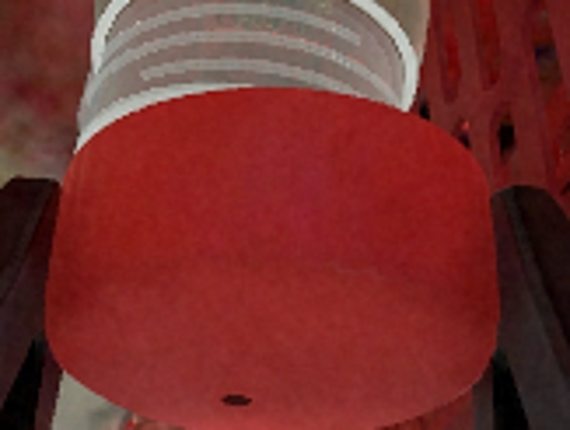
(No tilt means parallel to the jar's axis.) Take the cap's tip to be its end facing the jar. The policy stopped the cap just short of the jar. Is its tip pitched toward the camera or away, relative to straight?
Its tip is pitched away from the camera.

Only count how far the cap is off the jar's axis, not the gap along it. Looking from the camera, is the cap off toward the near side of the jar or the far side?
Near side

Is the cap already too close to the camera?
Yes

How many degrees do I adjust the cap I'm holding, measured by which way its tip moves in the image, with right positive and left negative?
3°

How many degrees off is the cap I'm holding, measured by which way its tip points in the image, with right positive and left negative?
-3°

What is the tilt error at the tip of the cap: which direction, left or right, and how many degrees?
Left, 3°

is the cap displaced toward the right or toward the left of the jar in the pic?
toward the right
